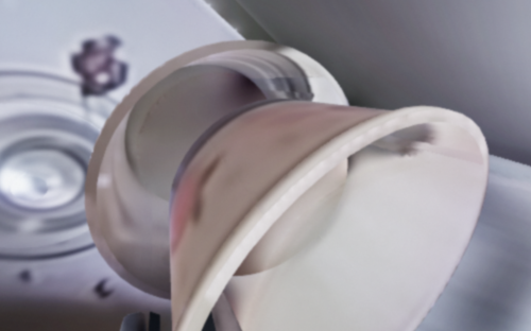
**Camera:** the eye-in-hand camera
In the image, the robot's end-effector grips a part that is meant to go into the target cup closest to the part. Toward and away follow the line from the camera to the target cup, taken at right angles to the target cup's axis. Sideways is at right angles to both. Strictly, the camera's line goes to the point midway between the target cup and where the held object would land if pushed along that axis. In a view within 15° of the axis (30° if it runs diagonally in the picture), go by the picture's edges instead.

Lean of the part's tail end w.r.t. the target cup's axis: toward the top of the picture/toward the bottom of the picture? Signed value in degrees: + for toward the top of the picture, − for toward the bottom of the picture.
-1
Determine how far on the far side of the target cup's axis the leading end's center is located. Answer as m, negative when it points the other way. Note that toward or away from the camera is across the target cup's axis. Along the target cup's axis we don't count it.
0.006
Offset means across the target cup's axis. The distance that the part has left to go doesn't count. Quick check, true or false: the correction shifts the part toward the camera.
True
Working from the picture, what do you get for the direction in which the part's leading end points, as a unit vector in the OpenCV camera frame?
[-0.53, -0.37, 0.76]
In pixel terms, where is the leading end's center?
[270, 192]
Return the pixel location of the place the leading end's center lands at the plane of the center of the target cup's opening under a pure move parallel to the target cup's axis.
[268, 189]
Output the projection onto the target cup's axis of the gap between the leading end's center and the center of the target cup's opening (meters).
0.003
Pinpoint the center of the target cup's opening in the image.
[256, 188]
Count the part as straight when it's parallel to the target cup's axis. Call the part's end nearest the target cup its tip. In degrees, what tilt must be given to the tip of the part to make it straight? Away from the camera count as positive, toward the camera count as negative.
+2°
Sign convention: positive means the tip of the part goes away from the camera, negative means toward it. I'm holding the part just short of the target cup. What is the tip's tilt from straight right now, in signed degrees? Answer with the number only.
-2
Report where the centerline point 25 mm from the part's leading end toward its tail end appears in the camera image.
[299, 221]
